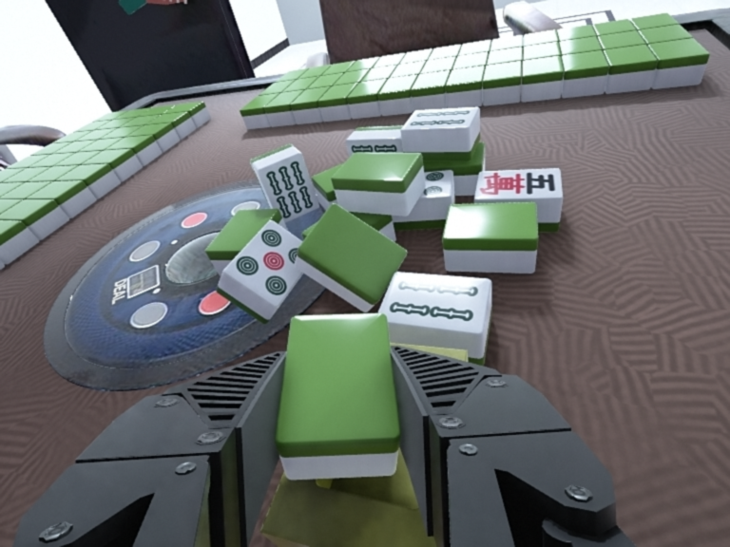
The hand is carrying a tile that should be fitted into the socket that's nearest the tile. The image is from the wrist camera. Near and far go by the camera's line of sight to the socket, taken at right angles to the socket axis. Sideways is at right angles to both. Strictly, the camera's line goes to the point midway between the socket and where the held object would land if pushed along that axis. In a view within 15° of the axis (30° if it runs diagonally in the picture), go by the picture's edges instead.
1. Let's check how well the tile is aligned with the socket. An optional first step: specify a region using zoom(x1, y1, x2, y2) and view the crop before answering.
zoom(130, 207, 470, 547)
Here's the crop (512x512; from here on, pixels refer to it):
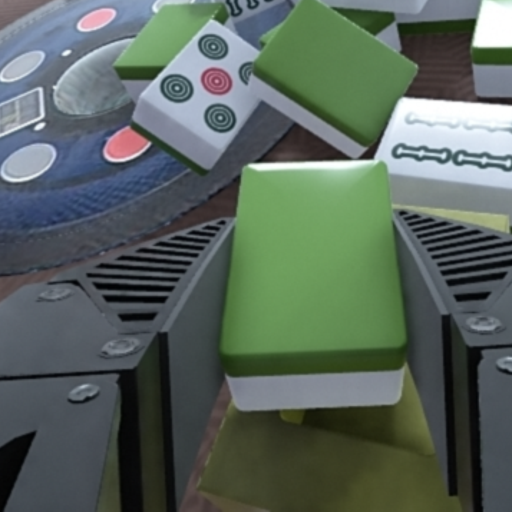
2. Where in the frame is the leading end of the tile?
(318, 304)
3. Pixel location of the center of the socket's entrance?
(381, 326)
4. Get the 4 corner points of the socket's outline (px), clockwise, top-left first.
(341, 232), (471, 247), (437, 457), (276, 418)
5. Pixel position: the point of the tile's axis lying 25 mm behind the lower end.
(314, 242)
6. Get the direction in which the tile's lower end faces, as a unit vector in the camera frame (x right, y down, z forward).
[0.00, 0.76, 0.65]
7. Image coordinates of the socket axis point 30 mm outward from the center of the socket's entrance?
(356, 257)
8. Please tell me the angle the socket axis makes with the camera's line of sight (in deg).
29°
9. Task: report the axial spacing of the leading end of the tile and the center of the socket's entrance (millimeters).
7.0 mm
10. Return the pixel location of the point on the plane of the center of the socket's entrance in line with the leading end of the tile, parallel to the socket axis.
(325, 318)
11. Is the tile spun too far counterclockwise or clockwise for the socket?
Counterclockwise
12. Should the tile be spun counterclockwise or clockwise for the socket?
Clockwise
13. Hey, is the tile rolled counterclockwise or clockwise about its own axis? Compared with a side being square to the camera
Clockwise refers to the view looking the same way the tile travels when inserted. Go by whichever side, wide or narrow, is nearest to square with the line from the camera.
clockwise
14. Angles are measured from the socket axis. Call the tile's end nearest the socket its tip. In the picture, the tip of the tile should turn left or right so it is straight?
right
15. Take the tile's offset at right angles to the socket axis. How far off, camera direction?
8.7 mm too far from the camera.
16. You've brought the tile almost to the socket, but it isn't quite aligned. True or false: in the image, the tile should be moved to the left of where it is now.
False
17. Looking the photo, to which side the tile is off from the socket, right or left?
Left
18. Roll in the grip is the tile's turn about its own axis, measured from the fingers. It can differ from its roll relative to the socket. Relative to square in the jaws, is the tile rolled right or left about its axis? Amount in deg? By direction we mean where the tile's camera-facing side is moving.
left, 1°
